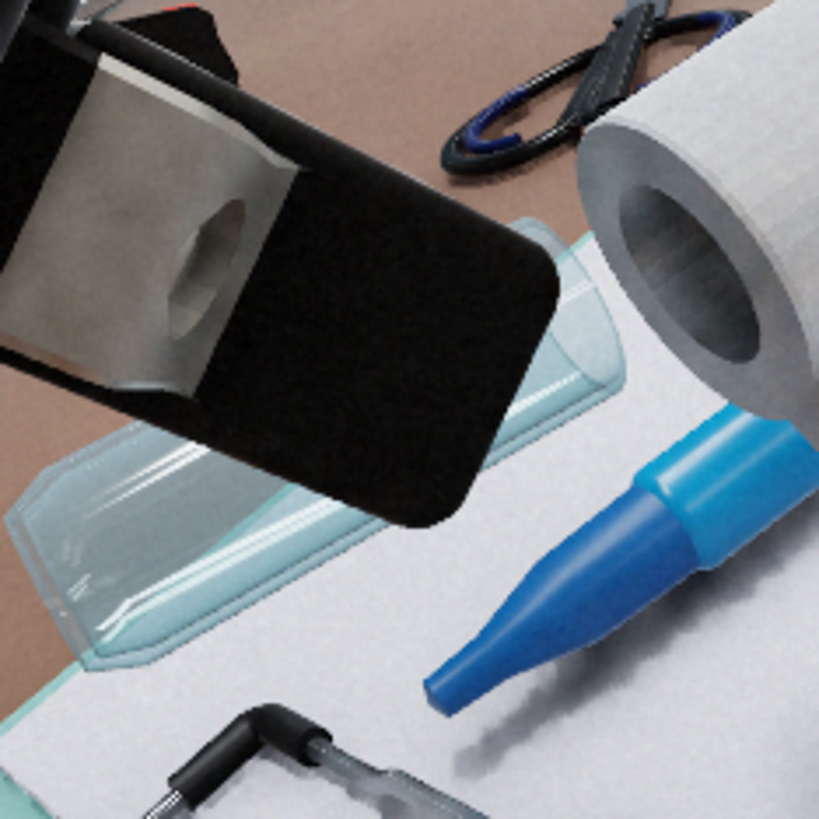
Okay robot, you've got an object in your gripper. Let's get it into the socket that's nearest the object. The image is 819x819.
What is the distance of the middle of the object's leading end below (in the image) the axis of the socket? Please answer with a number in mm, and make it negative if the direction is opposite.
-3
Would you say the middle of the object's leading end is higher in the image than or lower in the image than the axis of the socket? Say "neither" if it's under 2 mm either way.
Higher
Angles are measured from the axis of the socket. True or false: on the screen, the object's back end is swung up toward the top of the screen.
True
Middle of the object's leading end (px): (567, 306)
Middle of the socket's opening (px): (686, 274)
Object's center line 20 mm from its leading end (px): (346, 428)
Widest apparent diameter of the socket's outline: 214 px
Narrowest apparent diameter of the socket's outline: 82 px
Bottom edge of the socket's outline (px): (749, 362)
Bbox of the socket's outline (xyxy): [617, 184, 760, 363]
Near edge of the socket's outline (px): (723, 250)
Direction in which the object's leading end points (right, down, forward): [0.86, -0.46, 0.20]
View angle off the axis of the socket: 67.6°
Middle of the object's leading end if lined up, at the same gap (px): (589, 342)
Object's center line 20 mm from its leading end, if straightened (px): (358, 450)
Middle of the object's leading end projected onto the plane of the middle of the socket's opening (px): (666, 238)
